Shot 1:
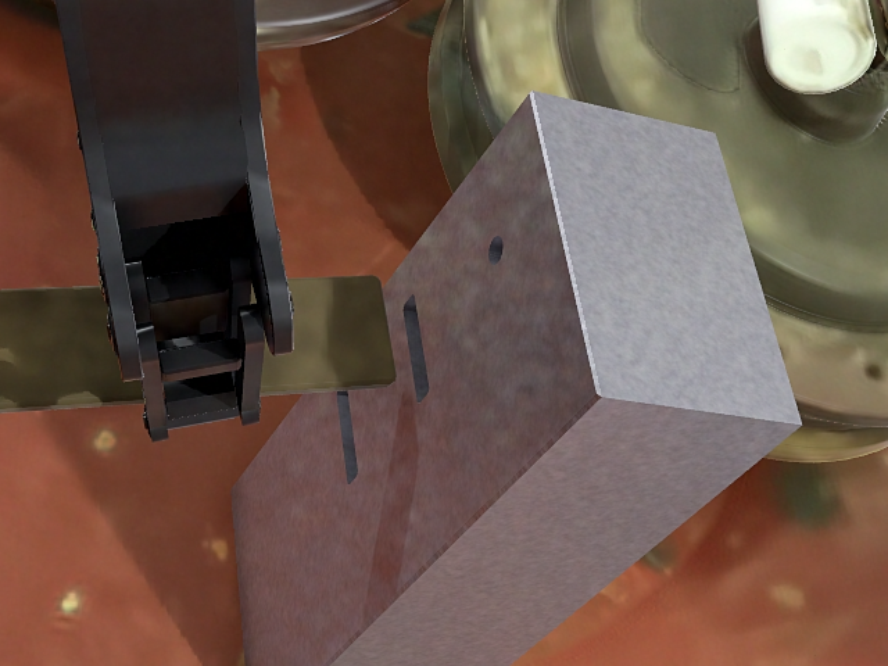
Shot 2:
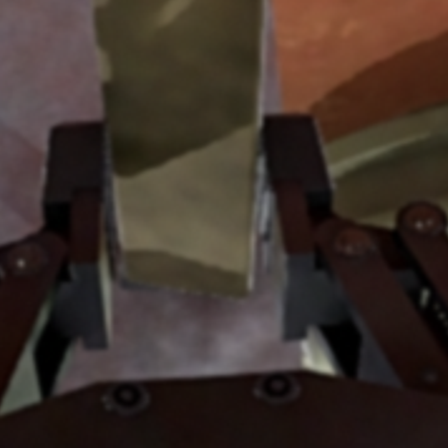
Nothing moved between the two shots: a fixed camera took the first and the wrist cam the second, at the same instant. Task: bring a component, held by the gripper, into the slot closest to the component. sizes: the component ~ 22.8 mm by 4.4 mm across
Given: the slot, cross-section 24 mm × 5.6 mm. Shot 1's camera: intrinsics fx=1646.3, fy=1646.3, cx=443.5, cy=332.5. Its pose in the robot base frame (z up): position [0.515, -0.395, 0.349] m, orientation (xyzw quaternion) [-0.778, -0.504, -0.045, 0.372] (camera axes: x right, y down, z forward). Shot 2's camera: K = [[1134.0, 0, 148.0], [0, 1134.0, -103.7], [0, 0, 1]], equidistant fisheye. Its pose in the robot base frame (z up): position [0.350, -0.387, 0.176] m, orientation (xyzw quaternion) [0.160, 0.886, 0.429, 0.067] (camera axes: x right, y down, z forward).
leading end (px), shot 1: (386, 330)
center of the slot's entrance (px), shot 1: (415, 348)
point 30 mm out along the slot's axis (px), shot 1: (279, 328)
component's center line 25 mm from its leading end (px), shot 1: (265, 337)
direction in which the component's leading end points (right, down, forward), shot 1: [0.93, -0.05, 0.37]
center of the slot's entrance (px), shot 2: (182, 276)
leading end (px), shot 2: (188, 282)
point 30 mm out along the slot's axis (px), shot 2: (199, 216)
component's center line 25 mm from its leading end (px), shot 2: (185, 209)
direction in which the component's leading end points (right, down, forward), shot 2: [0.04, 0.75, 0.66]
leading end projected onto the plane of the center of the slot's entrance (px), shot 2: (183, 297)
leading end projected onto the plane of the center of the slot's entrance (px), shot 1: (424, 336)
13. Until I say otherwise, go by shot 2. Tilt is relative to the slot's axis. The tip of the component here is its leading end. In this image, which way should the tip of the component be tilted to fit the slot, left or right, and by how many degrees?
Left, 9 degrees
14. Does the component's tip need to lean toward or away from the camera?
It needs to lean away from the camera.
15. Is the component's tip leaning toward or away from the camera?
It's leaning toward the camera.
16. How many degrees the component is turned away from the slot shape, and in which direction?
14° clockwise
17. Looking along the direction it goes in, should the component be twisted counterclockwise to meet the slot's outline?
Yes.
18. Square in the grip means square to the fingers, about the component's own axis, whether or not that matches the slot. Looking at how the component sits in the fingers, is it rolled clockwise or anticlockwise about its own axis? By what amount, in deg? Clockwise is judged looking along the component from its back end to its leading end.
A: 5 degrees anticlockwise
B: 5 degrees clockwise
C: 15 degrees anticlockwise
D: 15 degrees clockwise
D
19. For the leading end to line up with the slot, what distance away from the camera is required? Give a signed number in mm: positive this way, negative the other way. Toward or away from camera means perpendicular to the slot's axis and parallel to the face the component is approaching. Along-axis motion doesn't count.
4.0
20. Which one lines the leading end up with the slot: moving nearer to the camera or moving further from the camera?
further
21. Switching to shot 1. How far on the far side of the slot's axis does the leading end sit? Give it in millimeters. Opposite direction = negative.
-3.4
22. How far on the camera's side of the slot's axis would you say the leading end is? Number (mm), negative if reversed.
3.4
